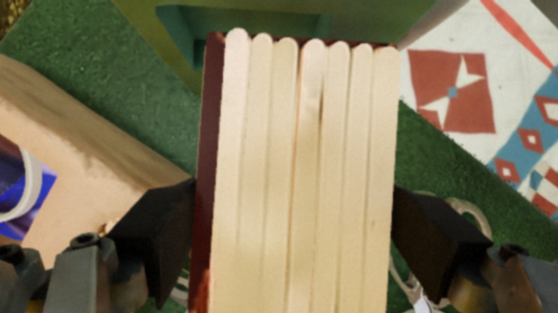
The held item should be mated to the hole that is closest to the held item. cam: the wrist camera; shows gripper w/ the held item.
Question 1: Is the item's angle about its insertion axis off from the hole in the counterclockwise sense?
Yes.
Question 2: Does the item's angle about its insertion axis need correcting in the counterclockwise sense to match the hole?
No.
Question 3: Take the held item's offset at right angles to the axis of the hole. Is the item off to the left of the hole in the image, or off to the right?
It's off to the right.
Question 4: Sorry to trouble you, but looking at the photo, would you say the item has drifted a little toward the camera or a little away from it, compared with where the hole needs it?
toward
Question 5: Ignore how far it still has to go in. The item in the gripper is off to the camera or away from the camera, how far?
To the camera, 13.2 mm.
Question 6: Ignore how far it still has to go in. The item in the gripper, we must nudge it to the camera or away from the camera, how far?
Away from the camera, 13.2 mm.
